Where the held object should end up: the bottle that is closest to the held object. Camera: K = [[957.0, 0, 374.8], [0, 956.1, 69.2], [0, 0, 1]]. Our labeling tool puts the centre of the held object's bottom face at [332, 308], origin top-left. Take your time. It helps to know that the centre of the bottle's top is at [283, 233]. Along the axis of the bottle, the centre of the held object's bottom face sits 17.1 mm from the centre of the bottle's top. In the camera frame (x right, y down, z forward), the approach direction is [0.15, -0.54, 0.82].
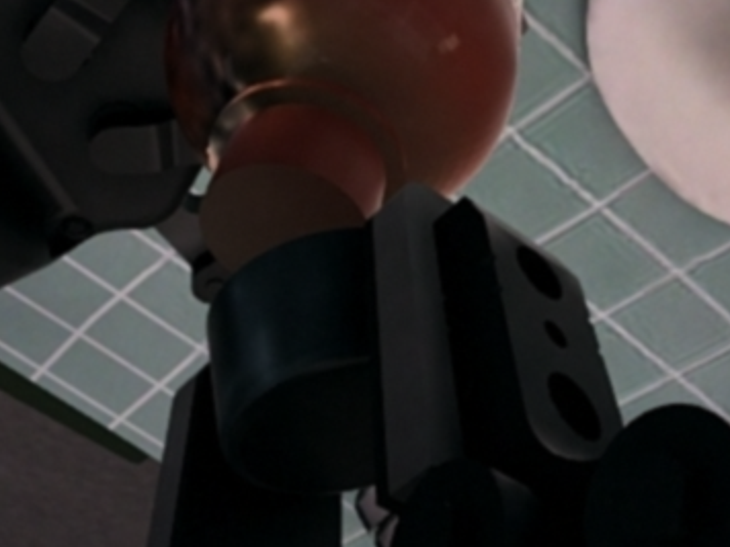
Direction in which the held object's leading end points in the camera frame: [-0.21, -0.64, 0.74]
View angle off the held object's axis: 55.5°
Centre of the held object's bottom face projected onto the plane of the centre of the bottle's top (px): [355, 215]
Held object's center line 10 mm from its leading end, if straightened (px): [315, 374]

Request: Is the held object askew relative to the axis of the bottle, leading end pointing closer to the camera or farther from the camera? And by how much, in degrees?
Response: 2.5° closer

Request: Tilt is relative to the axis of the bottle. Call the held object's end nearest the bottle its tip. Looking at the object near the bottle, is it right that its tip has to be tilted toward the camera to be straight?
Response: No

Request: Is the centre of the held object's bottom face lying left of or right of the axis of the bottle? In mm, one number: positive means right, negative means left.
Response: 8.9

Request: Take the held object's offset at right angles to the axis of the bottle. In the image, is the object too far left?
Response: No

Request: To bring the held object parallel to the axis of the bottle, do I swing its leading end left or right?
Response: Right

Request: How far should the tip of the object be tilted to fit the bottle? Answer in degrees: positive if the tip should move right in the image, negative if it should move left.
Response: +22.4°

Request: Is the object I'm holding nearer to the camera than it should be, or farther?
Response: It's nearer than it should be.
